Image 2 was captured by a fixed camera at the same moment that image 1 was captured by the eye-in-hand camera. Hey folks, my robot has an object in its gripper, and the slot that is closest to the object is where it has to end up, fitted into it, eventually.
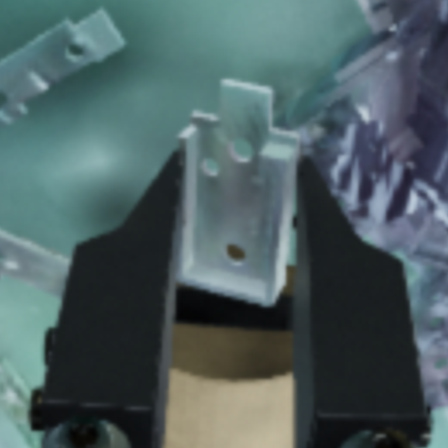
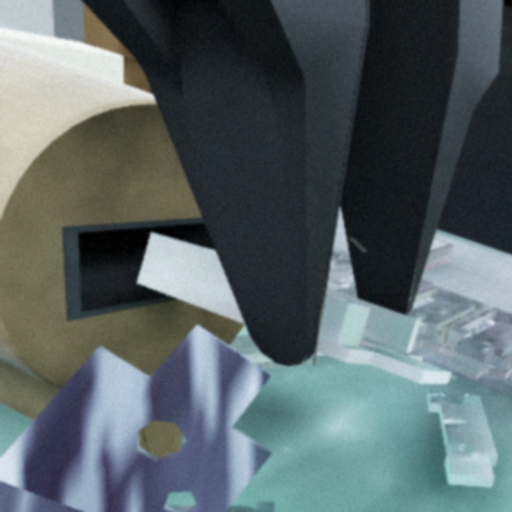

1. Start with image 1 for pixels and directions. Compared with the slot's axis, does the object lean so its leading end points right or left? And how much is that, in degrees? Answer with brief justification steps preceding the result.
Leading end at (229,285)
30 mm back along its center line: (239,135)
If it were straight, that would be at (242,132)
The difference has a component of 3.3 px left
At about 6.16 px/mm, that's 3.3 / 6.16 = 0.5 mm
Its tail end leans asin(0.5 / 30) = 1° that way, so its leading end points right
Answer: right, 1°
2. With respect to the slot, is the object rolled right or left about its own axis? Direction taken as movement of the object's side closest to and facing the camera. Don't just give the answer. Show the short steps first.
Across its leading end, its midline runs from (181,272) to (278,297)
Matched to the slot, that would run from (177,281) to (281,287)
So it's rolled about 19° left
Answer: left
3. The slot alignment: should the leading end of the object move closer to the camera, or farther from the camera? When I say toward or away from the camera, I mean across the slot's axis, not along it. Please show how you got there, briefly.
Image 1: leading end at (229,285), slot at (230,308)
Image 2: leading end at (198,270), slot at (161,262)
Let g be the gap along the axis, d the offset away from image 1's camera, and s the offset to the right in image 1
s ≈ -0.5 mm
In image 1 it looks 4.3 mm out along the axis: 0.81 g + 0.58 d = 4.3
In image 2 it looks -1.0 mm across the axis (down is positive): 0.9 d + 0.44 s = -1.0
Solving: g = 5.9 mm, d = -0.9 mm
Answer: farther
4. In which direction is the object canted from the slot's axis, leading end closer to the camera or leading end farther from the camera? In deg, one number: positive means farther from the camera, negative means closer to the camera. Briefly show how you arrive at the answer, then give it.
Leading end at (229,285)
30 mm back along its center line: (239,135)
If it were straight, that would be at (242,132)
The difference has a component of 3.1 px closer to the camera
At about 2.48 px/mm, that's 3.1 / 2.48 = 1.2 mm
Its tail end leans asin(1.2 / 30) = 2° that way, so its leading end points farther from the camera
Answer: 2
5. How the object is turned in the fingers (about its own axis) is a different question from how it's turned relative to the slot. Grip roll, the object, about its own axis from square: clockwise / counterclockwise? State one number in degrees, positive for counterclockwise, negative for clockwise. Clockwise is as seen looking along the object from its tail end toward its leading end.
-20
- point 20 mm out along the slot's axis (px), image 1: (238,215)
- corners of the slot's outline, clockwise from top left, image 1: (171,288), (289,297), (291,329), (166,320)
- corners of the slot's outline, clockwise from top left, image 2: (77,232), (228,220), (225,285), (81,312)
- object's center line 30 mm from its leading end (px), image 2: (387,339)
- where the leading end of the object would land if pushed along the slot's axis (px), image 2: (164,255)
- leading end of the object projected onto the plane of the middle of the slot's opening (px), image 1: (227,311)
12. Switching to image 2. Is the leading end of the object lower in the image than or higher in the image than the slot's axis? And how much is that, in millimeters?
higher, 1.0 mm
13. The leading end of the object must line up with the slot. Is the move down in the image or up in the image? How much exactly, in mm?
down, 1.0 mm
